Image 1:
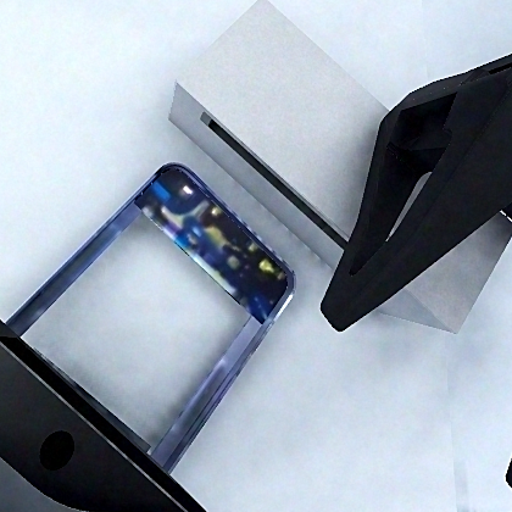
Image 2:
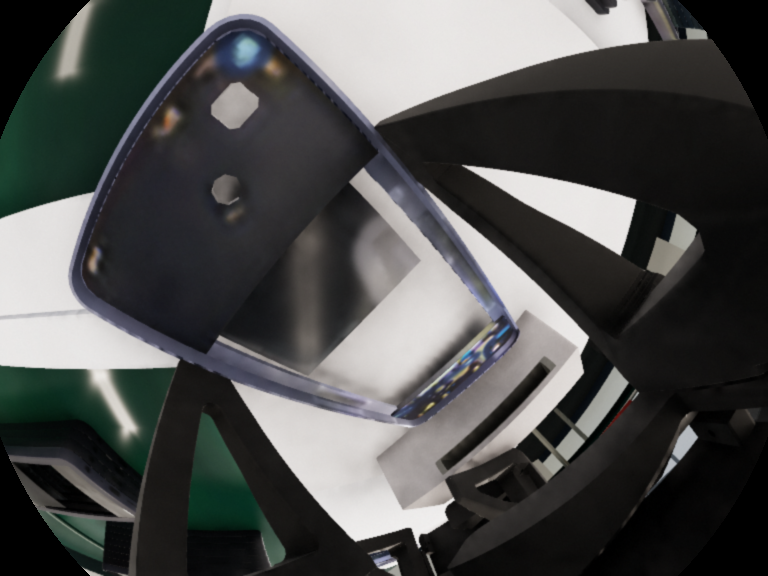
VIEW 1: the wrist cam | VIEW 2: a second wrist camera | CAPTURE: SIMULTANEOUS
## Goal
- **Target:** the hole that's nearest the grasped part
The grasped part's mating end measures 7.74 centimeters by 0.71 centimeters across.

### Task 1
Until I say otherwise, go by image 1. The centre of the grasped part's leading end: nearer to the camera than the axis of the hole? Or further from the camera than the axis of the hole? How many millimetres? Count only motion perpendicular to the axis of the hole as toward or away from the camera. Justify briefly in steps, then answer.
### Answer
Image 1: leading end at (237, 218), hole at (285, 191)
Image 2: leading end at (466, 381), hole at (495, 419)
Let g be the gap along the axis, d the offset away from image 1's camera, and s the offset to the right in image 1
s ≈ -8.0 mm
In image 1 it looks 21.5 mm out along the axis: 0.94 g + 0.35 d + 0.01 s = 21.5
In image 2 it looks 22.8 mm out along the axis: 0.36 g + 0.9 d + 0.23 s = 22.8
Solving: g = 15.0 mm, d = 21.4 mm
Answer: further, 21.4 mm

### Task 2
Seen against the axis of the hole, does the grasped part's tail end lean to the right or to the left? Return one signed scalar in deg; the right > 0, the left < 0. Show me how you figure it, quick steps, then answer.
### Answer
Leading end at (237, 218)
50 mm back along its center line: (157, 314)
If it were straight, that would be at (157, 313)
The difference has a component of 0.7 px to the right
At about 2.62 px/mm, that's 0.7 / 2.62 = 0.3 mm
Its tail end leans asin(0.3 / 50) = 0° that way
Answer: 0

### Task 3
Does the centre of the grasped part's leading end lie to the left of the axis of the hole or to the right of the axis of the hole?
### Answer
left

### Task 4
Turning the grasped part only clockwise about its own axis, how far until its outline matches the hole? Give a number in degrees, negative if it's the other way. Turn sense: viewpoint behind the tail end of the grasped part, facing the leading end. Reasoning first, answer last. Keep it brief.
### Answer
Across its leading end, its midline runs from (180, 161) to (293, 272)
Matched to the hole, that would run from (178, 163) to (297, 272)
So it's rolled about 5° clockwise
Answer: -5

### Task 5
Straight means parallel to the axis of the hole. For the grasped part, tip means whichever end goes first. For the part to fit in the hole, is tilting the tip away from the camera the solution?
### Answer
No

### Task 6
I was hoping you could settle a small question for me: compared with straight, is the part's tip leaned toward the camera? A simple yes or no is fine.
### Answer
No

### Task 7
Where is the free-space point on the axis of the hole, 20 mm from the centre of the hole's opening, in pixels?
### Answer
(253, 231)

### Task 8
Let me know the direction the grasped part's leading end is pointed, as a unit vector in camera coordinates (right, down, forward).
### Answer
[0.64, -0.68, 0.36]

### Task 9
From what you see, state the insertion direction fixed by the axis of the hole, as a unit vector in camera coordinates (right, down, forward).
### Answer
[0.65, -0.71, 0.28]

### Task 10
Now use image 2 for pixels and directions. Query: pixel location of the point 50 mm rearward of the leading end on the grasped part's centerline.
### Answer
(420, 355)

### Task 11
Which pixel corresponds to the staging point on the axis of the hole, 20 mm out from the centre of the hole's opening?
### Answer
(481, 414)

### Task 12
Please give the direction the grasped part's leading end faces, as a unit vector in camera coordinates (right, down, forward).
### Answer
[0.60, 0.47, 0.65]

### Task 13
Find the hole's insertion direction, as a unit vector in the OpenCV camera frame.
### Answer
[0.64, 0.50, 0.58]

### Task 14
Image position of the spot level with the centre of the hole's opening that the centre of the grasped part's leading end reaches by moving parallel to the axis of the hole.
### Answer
(477, 387)

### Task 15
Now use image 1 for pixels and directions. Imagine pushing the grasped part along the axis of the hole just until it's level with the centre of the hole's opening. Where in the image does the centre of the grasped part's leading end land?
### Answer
(259, 192)
